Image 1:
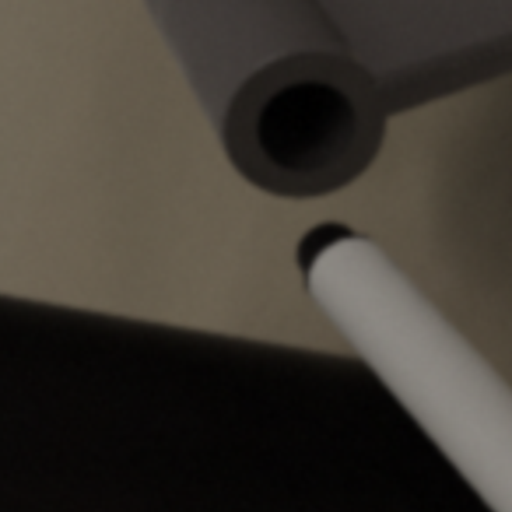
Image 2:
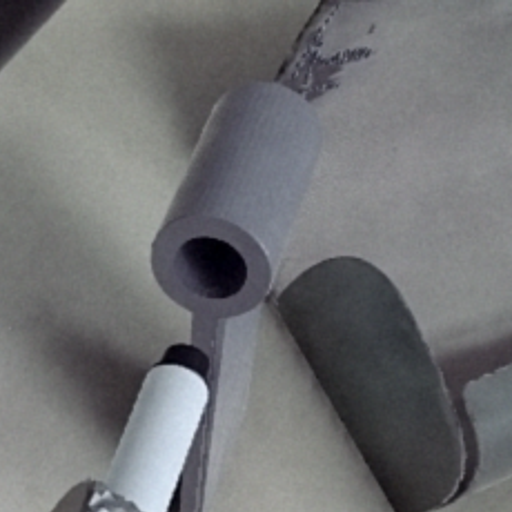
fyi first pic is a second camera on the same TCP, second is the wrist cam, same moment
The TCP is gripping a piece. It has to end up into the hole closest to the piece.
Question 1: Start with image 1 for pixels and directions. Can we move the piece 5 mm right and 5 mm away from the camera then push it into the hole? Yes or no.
No. Tilt the piece's back end 7° left and 3° toward the camera, pivoting on its leading end. Then make that move, and push it straight in.
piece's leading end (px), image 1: (325, 249)
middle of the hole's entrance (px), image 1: (307, 127)
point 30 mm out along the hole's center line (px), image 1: (389, 257)
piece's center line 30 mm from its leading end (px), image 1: (458, 398)
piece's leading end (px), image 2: (187, 359)
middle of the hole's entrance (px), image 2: (210, 268)
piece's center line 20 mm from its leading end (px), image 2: (147, 463)
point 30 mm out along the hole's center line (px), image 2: (161, 388)
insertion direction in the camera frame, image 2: [0.28, -0.69, 0.66]
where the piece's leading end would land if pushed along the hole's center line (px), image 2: (235, 240)
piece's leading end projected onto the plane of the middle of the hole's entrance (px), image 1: (249, 119)
